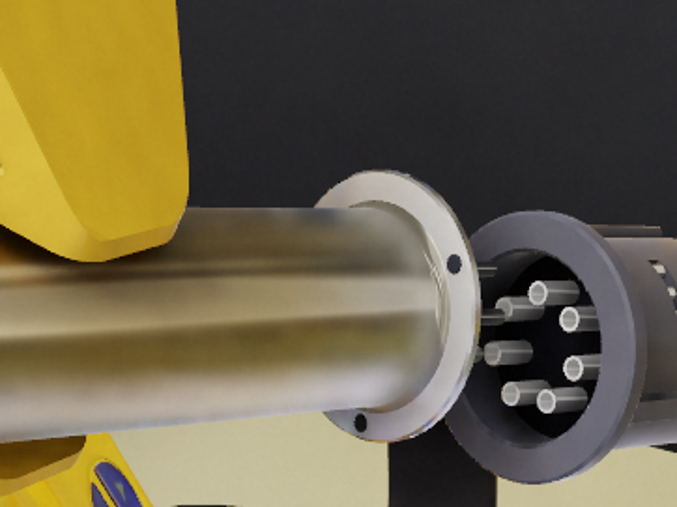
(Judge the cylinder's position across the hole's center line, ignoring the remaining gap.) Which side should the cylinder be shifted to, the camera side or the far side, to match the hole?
The camera side, 6.2 mm.
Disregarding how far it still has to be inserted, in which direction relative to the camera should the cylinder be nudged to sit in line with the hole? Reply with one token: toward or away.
toward
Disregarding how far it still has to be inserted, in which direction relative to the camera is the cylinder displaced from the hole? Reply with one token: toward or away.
away
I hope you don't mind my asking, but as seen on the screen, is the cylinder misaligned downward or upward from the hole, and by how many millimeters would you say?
Upward, 5.3 mm
